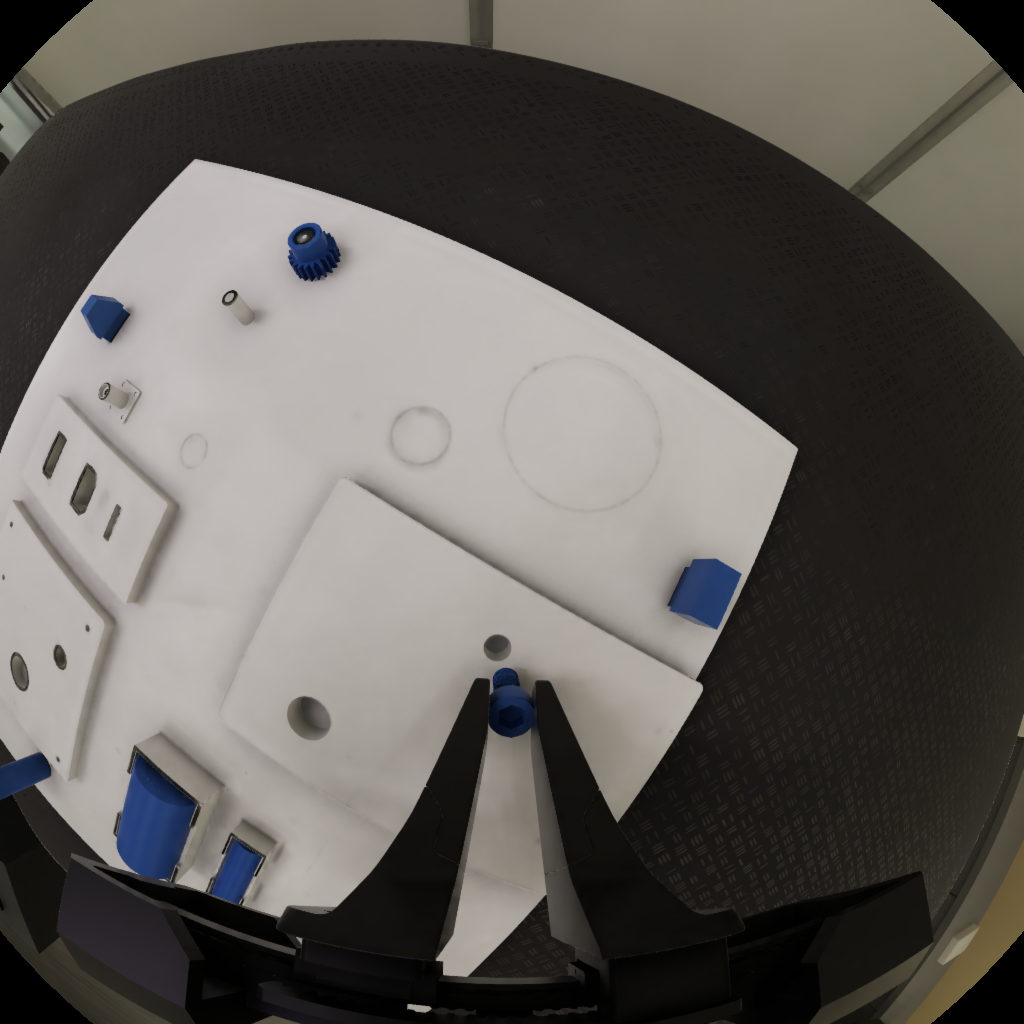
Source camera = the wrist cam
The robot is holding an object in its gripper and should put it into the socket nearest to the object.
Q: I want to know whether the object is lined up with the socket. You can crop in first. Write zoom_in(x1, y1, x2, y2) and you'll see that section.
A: zoom_in(460, 620, 590, 750)
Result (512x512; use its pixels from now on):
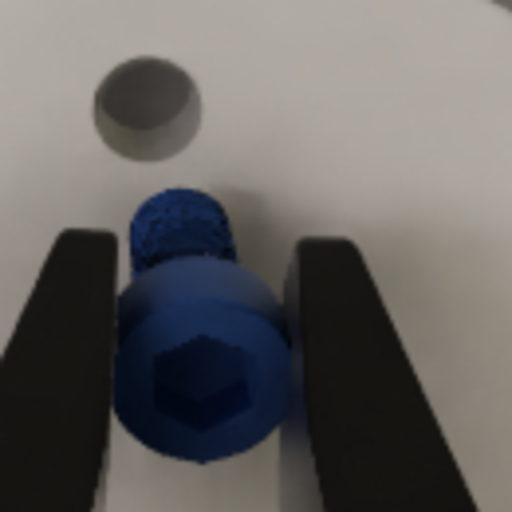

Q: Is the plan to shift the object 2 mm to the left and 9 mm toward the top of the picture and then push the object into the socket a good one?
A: Not yet. Tilt the object's back end 8 degrees toward the top of the picture, pivoting on its leading end. Then make that move, and slide it straight in.

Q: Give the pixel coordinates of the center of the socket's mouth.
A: (147, 110)

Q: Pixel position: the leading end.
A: (179, 231)

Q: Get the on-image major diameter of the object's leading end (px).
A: 102 px

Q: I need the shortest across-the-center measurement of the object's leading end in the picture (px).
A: 91 px

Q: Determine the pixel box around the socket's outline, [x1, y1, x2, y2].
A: [94, 57, 201, 161]

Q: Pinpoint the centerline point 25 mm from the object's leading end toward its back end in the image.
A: (200, 365)

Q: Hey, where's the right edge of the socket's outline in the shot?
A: (201, 109)

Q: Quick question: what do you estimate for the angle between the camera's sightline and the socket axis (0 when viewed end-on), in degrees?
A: 11 degrees

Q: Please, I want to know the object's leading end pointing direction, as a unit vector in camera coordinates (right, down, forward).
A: [-0.07, -0.02, 1.00]

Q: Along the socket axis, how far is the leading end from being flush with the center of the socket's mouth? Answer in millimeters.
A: Hard to tell when looking along the axis: roughly 0 to 10 mm. A look from the side would settle it.

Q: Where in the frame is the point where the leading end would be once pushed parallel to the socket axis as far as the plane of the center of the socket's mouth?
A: (175, 214)

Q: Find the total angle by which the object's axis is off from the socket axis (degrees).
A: 8 degrees
